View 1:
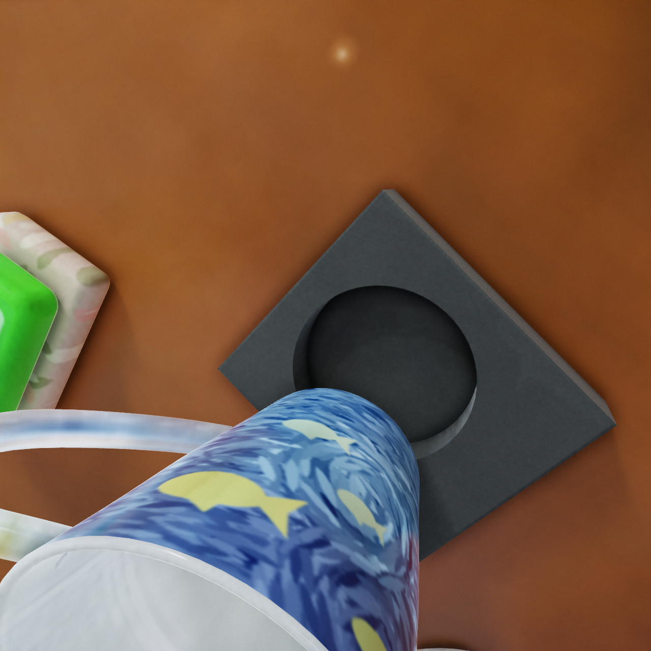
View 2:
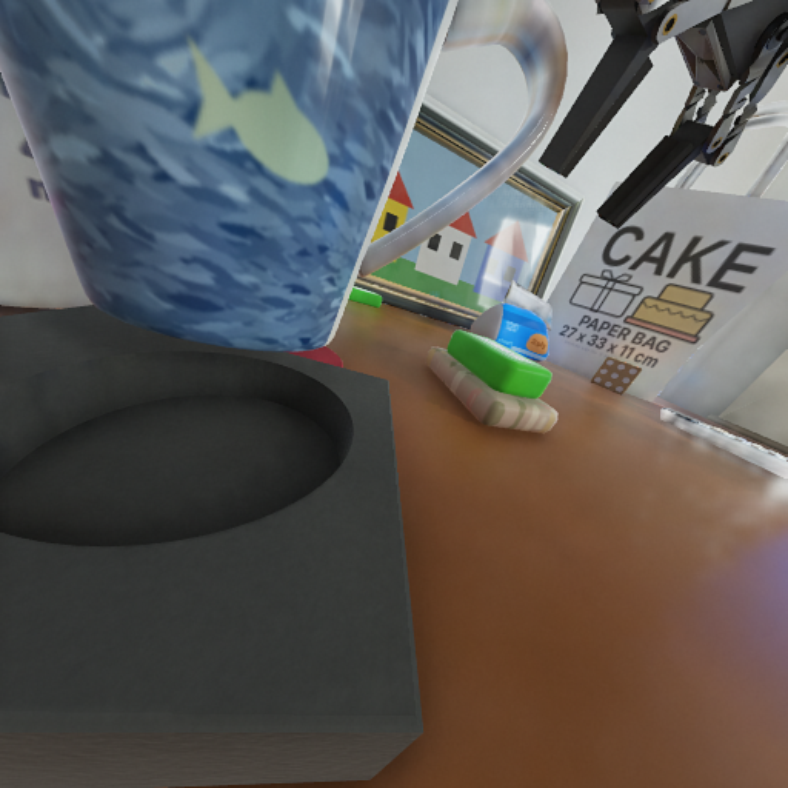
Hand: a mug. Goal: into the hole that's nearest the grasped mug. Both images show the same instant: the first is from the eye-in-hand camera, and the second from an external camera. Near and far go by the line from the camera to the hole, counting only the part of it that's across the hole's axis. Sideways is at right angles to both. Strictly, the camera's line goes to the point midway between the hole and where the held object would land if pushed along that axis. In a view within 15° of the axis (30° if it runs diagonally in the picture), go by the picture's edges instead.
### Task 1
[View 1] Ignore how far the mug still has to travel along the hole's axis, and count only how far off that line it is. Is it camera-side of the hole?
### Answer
No.

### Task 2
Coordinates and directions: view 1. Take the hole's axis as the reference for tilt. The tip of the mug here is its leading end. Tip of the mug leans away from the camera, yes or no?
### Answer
No
